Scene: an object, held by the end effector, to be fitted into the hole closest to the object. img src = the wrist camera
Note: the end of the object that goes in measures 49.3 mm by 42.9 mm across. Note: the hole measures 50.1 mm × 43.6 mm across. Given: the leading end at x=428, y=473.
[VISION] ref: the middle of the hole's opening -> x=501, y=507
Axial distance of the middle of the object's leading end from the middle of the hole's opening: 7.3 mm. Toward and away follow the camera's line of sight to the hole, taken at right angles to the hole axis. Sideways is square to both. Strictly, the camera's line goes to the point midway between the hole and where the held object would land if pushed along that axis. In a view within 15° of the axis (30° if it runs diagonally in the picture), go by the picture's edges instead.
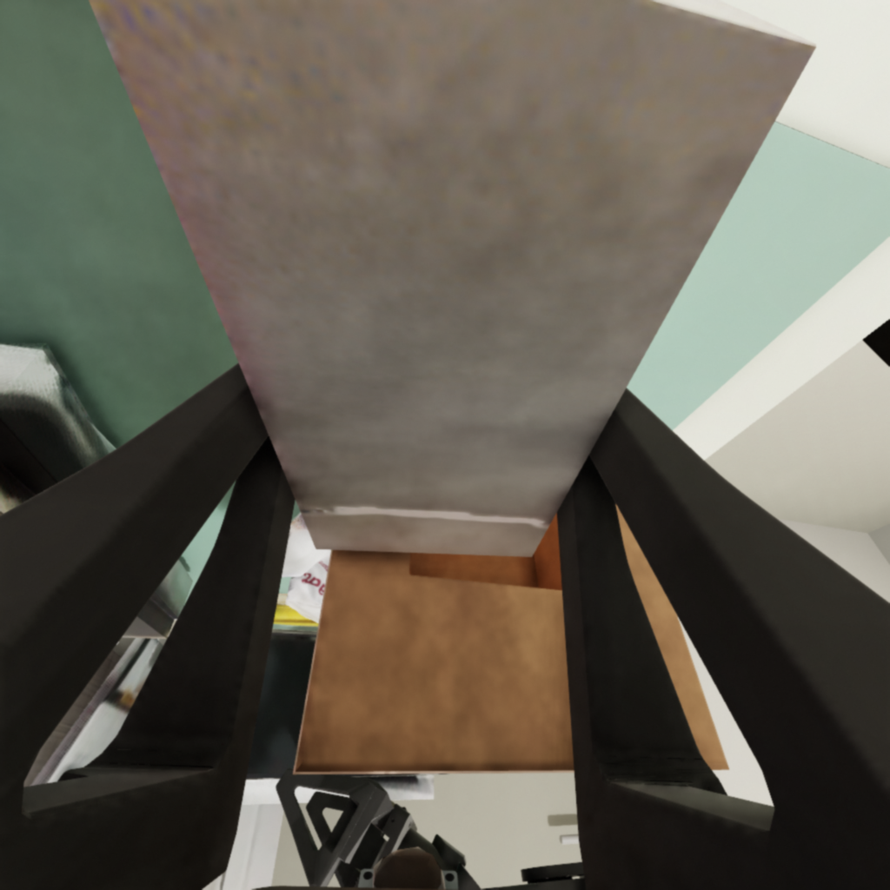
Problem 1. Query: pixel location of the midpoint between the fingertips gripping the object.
x=433, y=373
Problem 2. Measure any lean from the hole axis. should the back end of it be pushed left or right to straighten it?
right
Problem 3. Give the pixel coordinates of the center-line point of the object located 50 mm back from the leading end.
x=429, y=303
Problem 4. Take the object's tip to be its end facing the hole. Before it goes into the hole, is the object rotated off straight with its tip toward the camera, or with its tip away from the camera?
It's rotated with its tip away from the camera.
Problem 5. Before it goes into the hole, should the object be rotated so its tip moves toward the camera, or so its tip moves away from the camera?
It should be rotated so its tip moves toward the camera.
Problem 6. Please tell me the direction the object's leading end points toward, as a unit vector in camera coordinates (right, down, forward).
[-0.03, 0.60, 0.80]
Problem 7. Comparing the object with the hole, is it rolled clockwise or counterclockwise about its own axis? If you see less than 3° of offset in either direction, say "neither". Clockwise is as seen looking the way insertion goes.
neither
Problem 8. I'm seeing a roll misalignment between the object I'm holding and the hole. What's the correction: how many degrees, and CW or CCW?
2° CCW
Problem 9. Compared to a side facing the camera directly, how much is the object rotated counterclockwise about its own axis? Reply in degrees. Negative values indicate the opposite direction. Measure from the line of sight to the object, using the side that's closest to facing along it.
-2
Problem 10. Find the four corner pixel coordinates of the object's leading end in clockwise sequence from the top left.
x=346, y=407, x=517, y=414, x=532, y=557, x=315, y=549
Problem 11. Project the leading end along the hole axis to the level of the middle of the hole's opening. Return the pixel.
x=421, y=488
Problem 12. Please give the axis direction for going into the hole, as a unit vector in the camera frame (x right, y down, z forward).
[-0.28, 0.60, 0.75]
